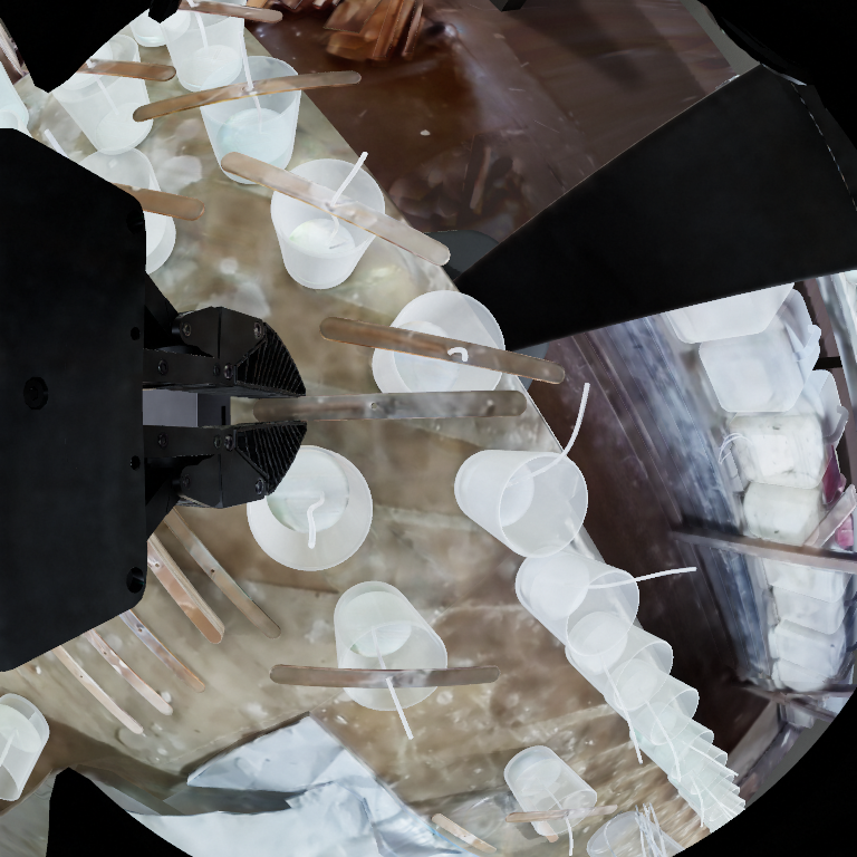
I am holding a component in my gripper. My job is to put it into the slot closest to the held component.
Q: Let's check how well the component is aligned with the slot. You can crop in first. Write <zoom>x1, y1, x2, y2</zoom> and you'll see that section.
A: <zoom>190, 350, 350, 510</zoom>
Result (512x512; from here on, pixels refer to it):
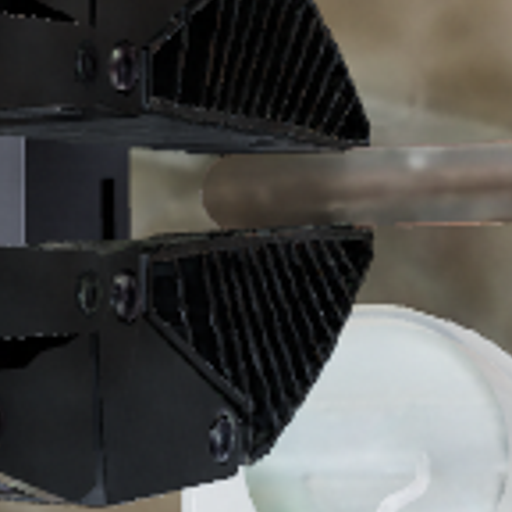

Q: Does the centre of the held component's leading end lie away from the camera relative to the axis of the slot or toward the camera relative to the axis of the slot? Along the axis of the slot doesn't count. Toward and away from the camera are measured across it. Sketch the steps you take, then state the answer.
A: Leading end at (202, 193), slot at (108, 218)
Gap along the axis ≈ 16.5 mm
Pushed straight in, it lands at (114, 195)
Its miss has a component of 6.8 px away from the camera
Scale that way ≈ 4.19 px/mm
Offset = 6.8 / 4.19 = 1.6 mm
Final answer: Away

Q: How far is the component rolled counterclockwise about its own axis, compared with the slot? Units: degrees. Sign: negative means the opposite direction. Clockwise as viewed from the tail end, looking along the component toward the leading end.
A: -1

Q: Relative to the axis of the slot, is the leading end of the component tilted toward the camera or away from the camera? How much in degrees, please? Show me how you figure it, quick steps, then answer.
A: If it were straight, the component would be seen about 54° from end-on
It's seen about 62° from end-on
Its tail end leans 62 - 54 = 8° away from the camera, so its leading end points toward the camera
Final answer: Toward, 8°

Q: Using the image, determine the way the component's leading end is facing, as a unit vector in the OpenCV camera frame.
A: [-0.99, 0.02, 0.10]

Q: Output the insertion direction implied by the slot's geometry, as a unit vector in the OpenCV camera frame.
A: [-0.97, 0.00, 0.23]

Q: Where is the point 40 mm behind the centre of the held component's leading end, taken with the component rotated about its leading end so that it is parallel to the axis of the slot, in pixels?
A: (452, 187)
